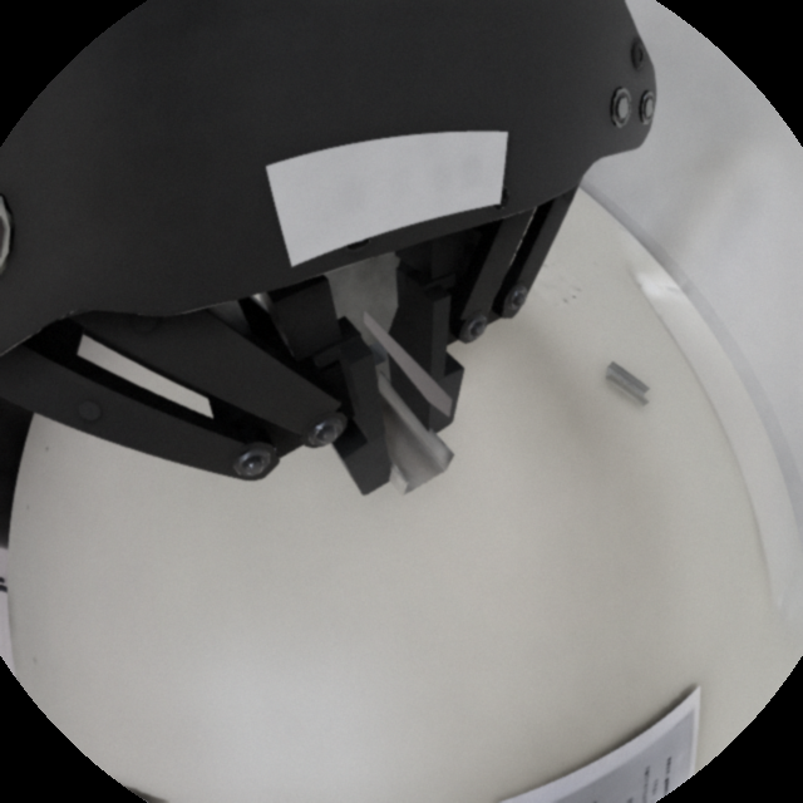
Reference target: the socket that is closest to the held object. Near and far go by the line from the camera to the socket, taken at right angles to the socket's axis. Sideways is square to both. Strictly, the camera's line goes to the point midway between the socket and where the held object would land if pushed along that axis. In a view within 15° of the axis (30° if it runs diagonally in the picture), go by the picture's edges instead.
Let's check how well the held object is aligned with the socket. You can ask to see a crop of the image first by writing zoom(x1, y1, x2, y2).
zoom(230, 280, 480, 530)
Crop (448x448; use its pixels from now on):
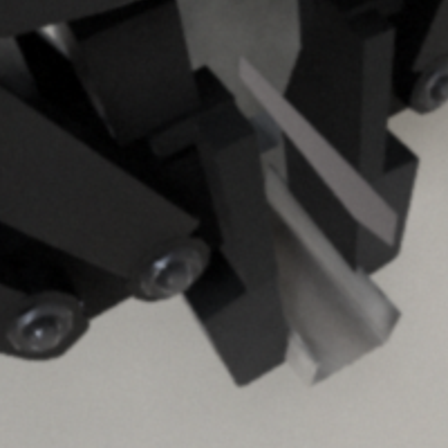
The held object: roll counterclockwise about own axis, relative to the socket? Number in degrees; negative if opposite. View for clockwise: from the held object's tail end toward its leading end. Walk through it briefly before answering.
Across its leading end, its midline runs from (189, 210) to (268, 180)
Matched to the socket, that would run from (189, 214) to (268, 176)
So it's rolled about 7° clockwise
So: -7
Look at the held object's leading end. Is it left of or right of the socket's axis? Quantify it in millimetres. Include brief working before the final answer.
Leading end at (230, 195), socket at (241, 142)
Gap along the axis ≈ 8.1 mm
Pushed straight in, it lands at (203, 164)
Its miss has a component of 43.2 px left
Scale that way ≈ 6.87 px/mm
Offset = 43.2 / 6.87 = 6.3 mm
So: left, 6.3 mm
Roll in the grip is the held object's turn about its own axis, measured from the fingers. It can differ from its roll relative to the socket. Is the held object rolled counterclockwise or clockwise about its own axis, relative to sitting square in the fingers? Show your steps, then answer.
Across its leading end, its midline runs from (189, 210) to (268, 180)
Square in the fingers, that would run from (190, 217) to (268, 173)
So it's rolled about 13° clockwise
So: clockwise
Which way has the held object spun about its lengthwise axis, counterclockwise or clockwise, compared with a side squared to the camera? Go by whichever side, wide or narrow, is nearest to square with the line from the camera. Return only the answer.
clockwise
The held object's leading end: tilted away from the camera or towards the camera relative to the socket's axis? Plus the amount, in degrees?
towards, 7°
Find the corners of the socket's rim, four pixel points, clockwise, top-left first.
(197, 139), (278, 105), (281, 145), (205, 179)
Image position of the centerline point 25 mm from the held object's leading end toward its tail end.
(340, 335)
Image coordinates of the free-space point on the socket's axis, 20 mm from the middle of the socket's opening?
(320, 220)
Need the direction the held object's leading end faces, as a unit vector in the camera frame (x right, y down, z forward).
[-0.57, -0.66, 0.49]
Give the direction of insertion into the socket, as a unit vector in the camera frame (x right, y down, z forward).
[-0.57, -0.57, 0.59]
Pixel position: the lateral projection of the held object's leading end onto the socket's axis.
(270, 170)
